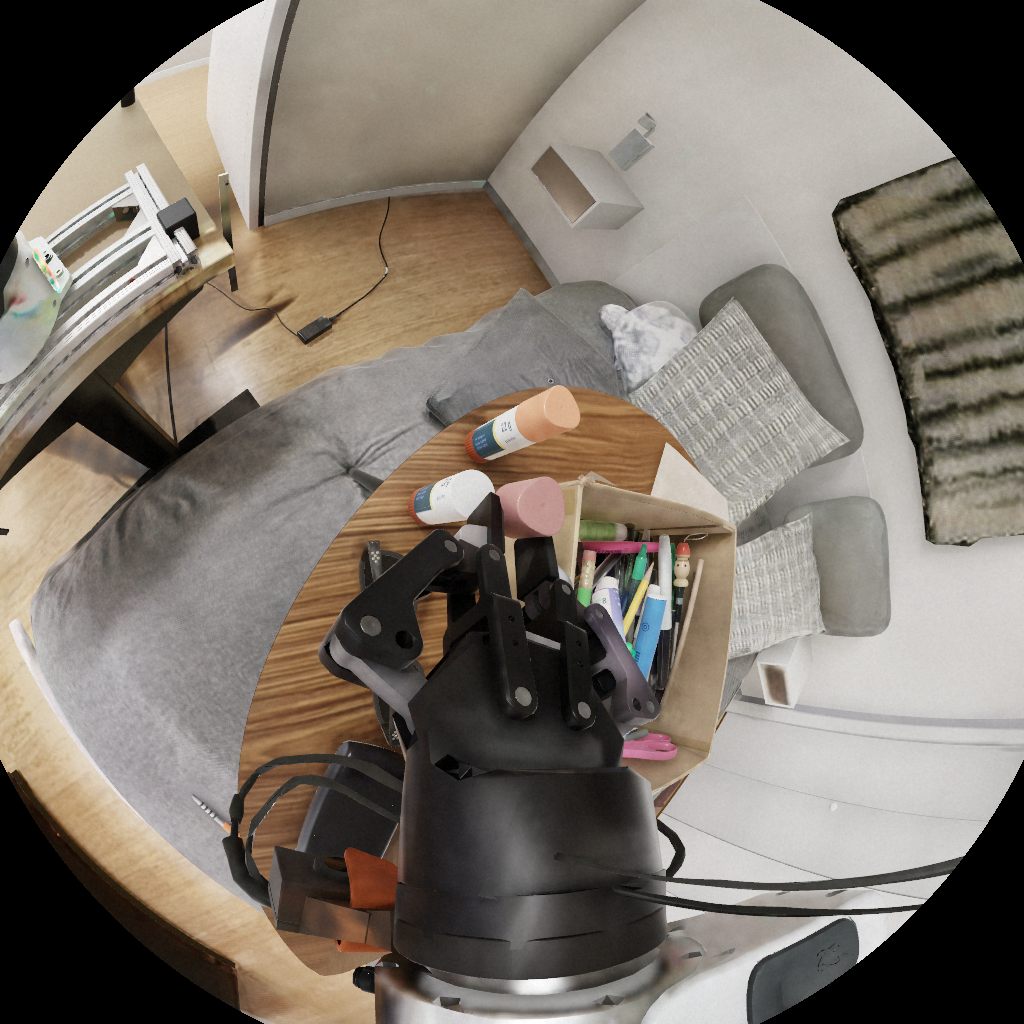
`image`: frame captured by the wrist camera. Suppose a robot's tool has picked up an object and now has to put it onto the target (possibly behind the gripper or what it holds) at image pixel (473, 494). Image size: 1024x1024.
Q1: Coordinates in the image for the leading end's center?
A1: (515, 510)

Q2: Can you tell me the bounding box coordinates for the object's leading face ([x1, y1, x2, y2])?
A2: [490, 483, 537, 538]

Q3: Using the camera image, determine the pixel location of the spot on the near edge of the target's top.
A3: (450, 498)

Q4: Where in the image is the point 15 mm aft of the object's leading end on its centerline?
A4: (532, 508)

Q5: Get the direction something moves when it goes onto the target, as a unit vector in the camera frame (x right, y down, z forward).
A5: [-0.53, 0.07, 0.85]

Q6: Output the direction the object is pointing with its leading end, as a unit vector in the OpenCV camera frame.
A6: [-0.52, 0.08, 0.85]

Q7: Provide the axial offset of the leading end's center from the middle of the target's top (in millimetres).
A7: 25.0

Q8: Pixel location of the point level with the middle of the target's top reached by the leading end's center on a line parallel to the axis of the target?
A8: (490, 514)

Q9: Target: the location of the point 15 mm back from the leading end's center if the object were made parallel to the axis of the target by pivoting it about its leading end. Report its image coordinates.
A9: (532, 508)

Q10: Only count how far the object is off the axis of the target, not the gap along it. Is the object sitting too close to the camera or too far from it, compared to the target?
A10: Too far

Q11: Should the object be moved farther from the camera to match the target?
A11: No

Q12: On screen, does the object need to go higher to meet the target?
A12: Yes

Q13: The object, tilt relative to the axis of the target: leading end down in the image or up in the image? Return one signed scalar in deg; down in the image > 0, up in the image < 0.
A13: 0
